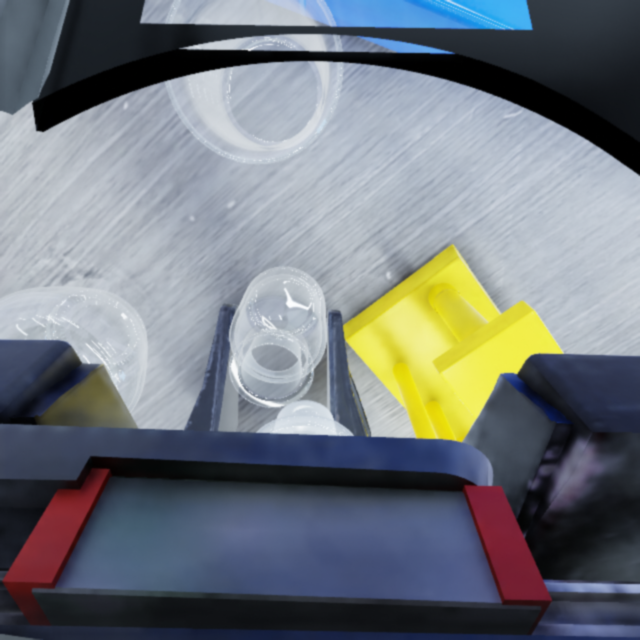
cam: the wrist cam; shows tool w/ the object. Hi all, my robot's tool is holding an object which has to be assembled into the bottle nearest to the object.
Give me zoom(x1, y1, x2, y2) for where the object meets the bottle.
zoom(210, 280, 400, 470)
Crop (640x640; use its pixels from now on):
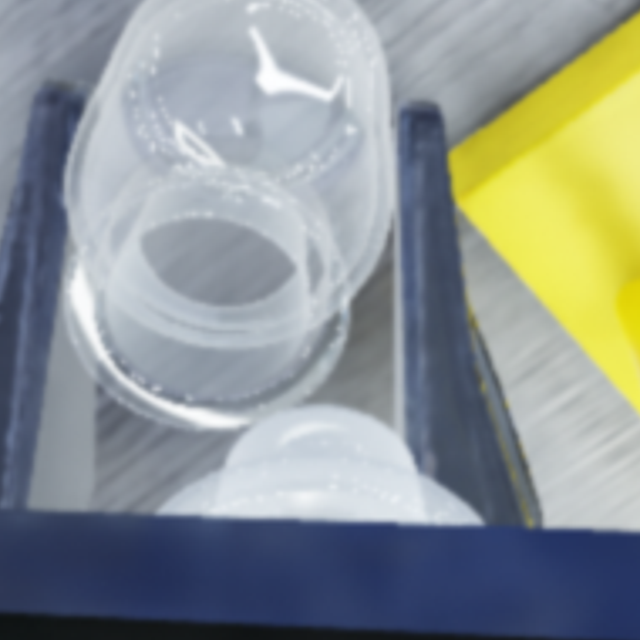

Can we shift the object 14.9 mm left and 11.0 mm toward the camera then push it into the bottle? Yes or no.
No. Tilt the object's rear end 3° toward the camera, pivoting on its leading end. Then make that move, and push it straight in.

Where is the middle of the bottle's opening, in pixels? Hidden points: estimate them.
(206, 312)

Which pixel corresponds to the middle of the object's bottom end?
(320, 486)

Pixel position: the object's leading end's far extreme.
(309, 563)

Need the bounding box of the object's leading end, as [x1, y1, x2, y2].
[221, 404, 419, 564]

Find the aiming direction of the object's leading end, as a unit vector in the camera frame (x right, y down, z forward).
[-0.01, -0.41, 0.91]

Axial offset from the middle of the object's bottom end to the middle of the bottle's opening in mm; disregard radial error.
15.7 mm

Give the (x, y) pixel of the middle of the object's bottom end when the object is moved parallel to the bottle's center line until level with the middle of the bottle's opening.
(323, 407)
